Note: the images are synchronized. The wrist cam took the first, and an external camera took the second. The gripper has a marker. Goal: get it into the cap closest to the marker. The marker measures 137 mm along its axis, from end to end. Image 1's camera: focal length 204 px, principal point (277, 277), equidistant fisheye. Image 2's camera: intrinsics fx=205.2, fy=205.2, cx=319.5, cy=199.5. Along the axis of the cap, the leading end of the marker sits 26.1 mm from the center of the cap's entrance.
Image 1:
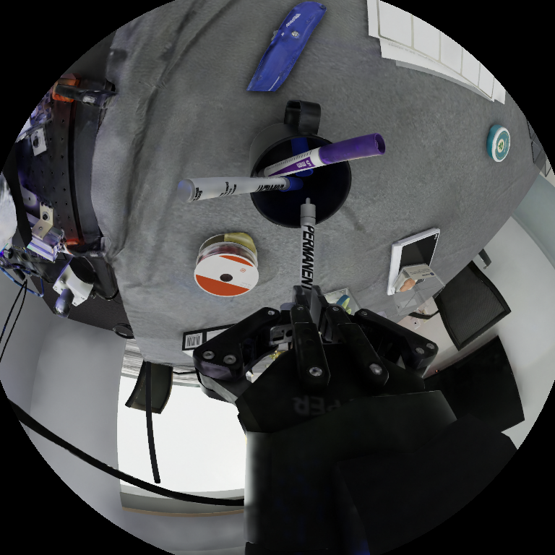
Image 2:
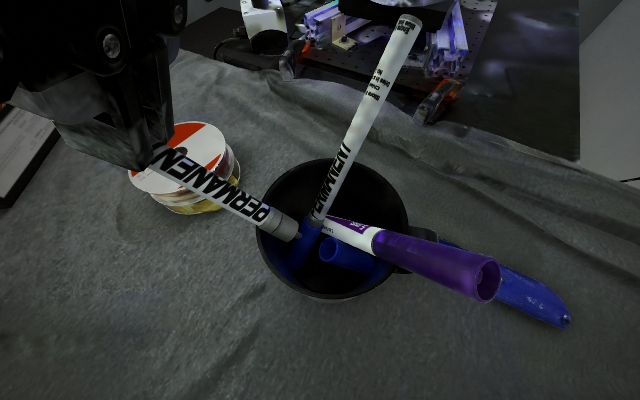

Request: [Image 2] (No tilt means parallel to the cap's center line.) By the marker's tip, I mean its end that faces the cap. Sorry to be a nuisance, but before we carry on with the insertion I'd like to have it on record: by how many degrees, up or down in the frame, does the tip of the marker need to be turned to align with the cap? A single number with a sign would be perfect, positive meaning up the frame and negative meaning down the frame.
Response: +6°
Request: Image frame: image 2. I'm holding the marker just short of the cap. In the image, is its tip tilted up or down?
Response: Down
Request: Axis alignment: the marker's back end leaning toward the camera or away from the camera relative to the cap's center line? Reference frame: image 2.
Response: Away
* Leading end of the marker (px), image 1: (308, 197)
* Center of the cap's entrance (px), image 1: (304, 172)
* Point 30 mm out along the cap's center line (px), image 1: (308, 202)
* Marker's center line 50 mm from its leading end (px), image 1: (307, 253)
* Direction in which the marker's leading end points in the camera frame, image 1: [0.04, -1.00, -0.03]
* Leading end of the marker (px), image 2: (300, 237)
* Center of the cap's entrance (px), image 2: (327, 249)
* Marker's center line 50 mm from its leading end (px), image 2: (221, 191)
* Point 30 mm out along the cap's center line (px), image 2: (293, 235)
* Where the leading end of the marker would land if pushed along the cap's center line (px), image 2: (329, 248)
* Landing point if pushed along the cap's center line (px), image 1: (304, 172)
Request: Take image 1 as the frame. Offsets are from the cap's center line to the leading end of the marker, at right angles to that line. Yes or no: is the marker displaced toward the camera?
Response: Yes
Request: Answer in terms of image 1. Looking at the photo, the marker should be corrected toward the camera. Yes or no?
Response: No
